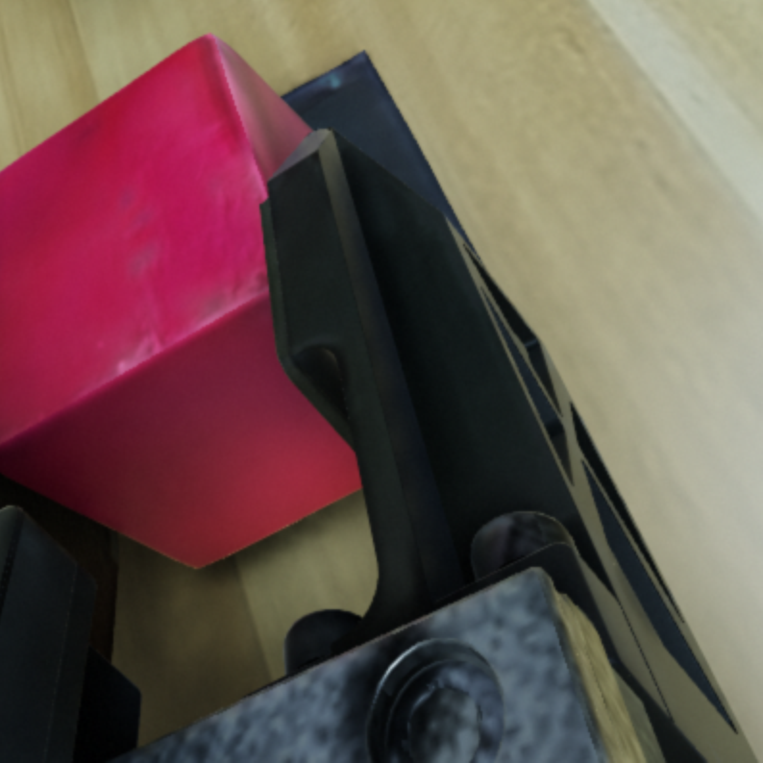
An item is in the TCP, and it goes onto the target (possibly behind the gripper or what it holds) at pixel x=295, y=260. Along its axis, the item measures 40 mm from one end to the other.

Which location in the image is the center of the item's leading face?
(292, 364)
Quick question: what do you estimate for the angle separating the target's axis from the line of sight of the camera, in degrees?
28
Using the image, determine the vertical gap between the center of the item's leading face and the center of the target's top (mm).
8.2
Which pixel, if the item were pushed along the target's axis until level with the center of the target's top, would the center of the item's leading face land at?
(316, 374)
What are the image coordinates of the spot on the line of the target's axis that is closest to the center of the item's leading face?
(272, 245)
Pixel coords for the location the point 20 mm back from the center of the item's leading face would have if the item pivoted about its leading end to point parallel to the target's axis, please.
(223, 334)
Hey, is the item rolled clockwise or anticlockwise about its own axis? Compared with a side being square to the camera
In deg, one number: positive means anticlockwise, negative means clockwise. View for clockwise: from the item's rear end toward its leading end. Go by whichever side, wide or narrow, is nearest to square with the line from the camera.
-31
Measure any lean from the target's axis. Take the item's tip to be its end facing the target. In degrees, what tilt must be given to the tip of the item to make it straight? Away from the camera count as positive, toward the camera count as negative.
+13°
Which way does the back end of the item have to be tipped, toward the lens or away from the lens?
Toward the lens
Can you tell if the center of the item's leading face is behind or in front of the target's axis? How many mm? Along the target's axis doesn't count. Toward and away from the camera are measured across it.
10.6 mm in front
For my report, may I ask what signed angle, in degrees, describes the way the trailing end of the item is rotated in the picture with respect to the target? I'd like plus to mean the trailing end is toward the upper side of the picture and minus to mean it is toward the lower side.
+8°
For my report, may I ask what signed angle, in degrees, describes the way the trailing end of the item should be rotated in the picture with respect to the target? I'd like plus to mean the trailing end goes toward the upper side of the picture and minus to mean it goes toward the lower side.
-8°
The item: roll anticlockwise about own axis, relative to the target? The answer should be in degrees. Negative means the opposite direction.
1
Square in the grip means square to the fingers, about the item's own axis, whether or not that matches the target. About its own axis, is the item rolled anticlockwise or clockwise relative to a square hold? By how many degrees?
0°
